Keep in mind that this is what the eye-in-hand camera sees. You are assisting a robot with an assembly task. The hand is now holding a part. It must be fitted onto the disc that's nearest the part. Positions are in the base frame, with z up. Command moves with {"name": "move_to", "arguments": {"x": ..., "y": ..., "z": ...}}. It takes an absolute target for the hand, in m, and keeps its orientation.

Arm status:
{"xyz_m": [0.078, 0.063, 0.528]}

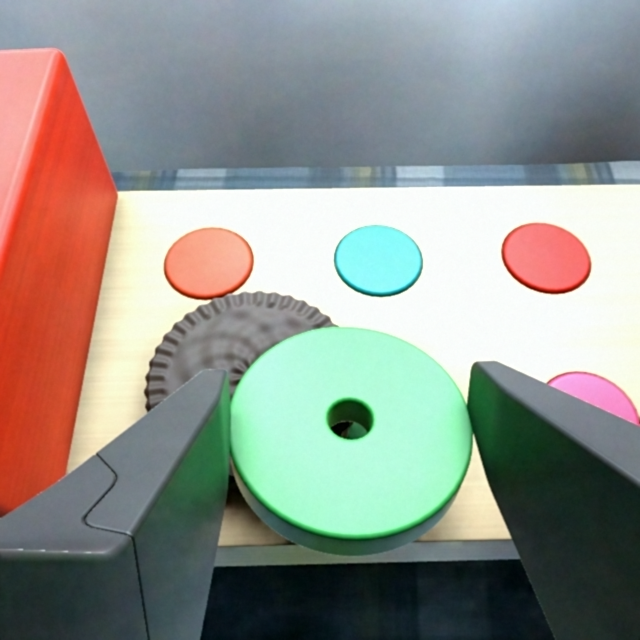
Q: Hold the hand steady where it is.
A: {"name": "move_to", "arguments": {"x": 0.078, "y": 0.063, "z": 0.528}}

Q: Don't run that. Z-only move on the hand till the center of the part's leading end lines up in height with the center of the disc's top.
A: {"name": "move_to", "arguments": {"x": 0.078, "y": 0.063, "z": 0.520}}
